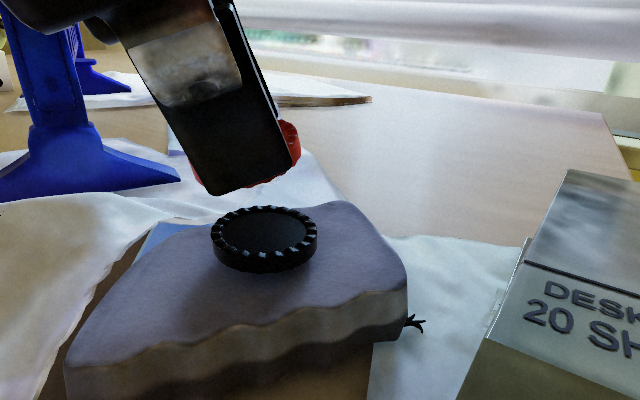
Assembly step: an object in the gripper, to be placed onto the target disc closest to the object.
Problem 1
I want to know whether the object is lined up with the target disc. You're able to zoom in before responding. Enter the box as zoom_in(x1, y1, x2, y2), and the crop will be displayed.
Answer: zoom_in(150, 70, 370, 290)
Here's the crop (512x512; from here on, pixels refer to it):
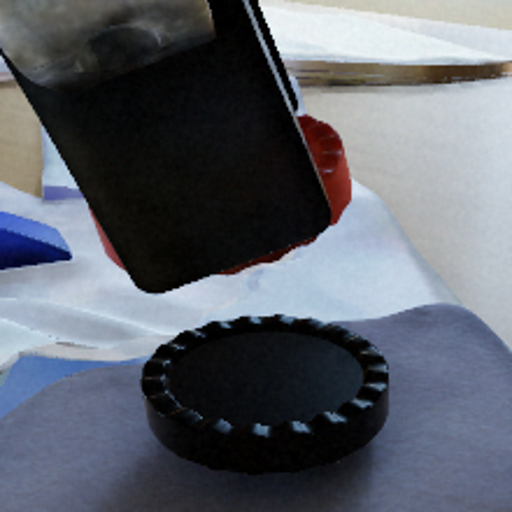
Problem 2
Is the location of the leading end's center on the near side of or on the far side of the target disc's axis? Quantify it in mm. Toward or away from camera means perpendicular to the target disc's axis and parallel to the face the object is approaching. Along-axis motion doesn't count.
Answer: 5.5 mm to the far side
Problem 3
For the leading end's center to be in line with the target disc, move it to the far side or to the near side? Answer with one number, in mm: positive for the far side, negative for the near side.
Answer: -5.5
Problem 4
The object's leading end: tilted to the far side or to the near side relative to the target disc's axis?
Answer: Far side
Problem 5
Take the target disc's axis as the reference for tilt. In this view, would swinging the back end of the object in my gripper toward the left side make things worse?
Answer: Yes
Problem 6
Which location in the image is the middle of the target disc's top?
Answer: (266, 366)
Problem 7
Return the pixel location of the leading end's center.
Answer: (229, 211)
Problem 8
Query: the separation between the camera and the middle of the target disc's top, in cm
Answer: 11.8 cm
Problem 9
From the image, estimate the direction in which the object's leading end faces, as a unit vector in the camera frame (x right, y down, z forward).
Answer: [0.14, 0.82, 0.56]
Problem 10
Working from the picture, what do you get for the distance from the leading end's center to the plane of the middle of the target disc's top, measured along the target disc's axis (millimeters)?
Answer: 19.0
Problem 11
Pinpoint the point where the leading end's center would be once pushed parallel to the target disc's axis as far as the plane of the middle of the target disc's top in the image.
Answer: (234, 346)
